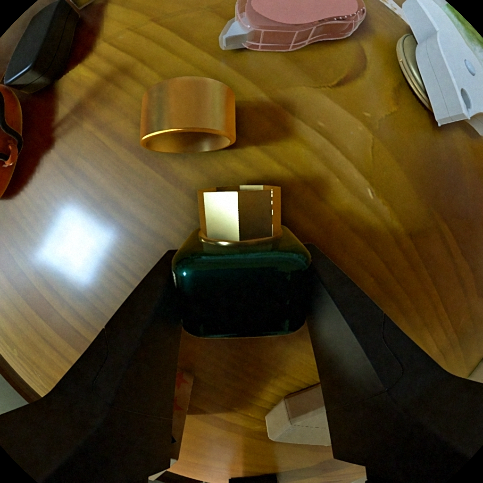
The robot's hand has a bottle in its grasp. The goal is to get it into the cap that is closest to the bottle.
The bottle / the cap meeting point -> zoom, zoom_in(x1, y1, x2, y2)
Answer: zoom_in(90, 70, 370, 350)
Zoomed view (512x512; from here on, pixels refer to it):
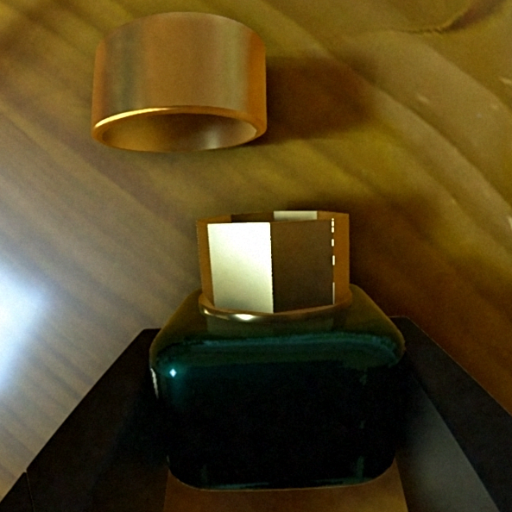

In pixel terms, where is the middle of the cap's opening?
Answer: (178, 135)

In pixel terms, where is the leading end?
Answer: (271, 214)

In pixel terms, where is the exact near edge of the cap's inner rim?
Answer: (168, 113)

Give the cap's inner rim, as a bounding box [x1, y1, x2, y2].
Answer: [101, 113, 255, 151]

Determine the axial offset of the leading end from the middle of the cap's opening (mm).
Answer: 14.7

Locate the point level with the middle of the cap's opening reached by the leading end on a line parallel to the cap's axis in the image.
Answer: (270, 128)

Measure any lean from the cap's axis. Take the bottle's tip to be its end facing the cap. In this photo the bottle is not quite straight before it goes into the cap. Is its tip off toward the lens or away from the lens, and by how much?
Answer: Toward the lens, 5°

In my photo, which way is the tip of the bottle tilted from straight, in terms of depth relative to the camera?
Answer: Toward the camera

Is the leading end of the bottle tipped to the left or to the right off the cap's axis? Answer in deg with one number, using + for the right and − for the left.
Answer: -1

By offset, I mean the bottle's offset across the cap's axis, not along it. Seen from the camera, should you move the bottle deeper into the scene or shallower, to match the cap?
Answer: Deeper
